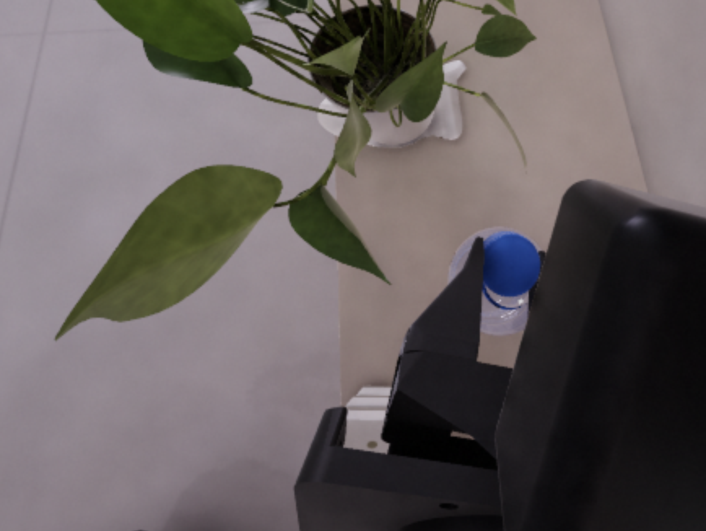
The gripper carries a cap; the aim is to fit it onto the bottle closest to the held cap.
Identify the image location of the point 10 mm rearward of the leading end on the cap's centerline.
(509, 264)

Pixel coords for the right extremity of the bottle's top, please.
(537, 280)

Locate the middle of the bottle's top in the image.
(511, 280)

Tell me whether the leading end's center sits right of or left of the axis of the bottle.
left

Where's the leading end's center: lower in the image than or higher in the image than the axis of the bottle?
higher

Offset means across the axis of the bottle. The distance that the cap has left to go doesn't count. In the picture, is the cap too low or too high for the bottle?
It's too high in the picture.

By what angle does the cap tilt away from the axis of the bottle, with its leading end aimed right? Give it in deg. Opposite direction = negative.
-3

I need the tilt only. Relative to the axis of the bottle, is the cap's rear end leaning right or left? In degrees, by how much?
right, 3°

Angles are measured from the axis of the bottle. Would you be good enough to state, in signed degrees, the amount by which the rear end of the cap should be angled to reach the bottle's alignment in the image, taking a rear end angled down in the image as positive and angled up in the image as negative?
-9°

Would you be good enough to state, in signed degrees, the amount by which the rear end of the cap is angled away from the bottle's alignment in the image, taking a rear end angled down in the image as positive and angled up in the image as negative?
+9°

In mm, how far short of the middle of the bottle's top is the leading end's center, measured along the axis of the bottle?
Unclear when looking along the axis: roughly 4 to 24 mm. A look from the side would help.

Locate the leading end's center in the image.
(505, 261)

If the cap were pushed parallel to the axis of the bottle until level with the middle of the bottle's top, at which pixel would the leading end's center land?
(504, 262)
